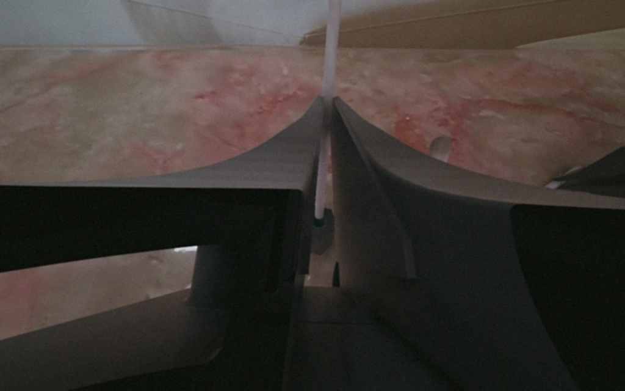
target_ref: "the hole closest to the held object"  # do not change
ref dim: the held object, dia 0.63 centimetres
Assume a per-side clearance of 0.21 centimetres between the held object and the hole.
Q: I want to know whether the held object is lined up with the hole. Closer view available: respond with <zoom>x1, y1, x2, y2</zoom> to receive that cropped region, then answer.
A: <zoom>260, 170, 360, 270</zoom>
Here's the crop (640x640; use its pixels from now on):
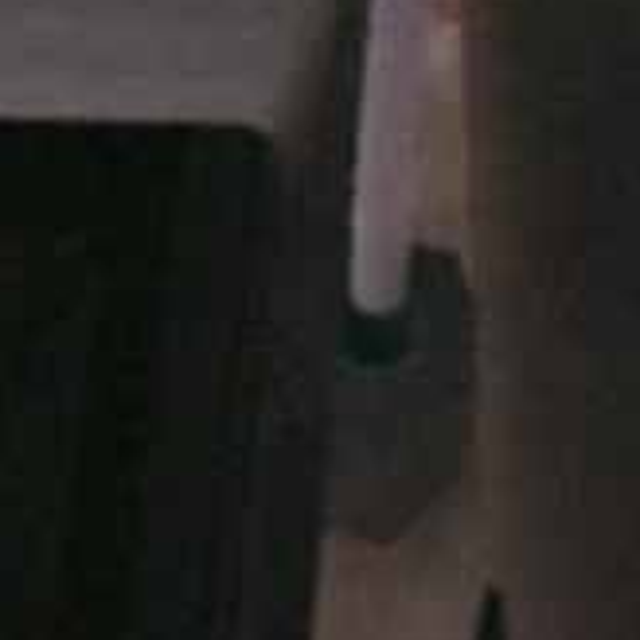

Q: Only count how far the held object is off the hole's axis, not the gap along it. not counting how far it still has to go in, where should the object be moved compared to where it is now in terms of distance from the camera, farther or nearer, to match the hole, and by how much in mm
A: nearer, 1.8 mm

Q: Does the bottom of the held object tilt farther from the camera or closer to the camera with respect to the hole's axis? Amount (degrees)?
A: closer, 9.7°

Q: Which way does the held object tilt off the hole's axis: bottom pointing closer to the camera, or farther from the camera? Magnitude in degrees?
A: closer, 9.7°

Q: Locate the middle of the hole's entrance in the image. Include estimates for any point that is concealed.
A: (376, 327)

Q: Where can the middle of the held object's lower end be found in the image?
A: (377, 302)

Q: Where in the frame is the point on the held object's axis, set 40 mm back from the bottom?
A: (394, 69)

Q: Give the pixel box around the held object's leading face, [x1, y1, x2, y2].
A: [354, 284, 399, 321]

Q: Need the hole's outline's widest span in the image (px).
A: 88 px

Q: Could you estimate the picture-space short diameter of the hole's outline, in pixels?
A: 80 px

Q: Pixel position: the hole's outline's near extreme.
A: (371, 367)

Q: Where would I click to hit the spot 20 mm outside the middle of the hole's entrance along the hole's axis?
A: (385, 252)

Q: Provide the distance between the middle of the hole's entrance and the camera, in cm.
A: 17.6 cm

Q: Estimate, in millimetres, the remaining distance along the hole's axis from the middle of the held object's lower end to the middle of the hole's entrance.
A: 3.1 mm

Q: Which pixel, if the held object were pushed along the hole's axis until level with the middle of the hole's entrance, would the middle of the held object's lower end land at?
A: (375, 313)

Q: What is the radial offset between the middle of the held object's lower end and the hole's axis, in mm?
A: 1.8 mm
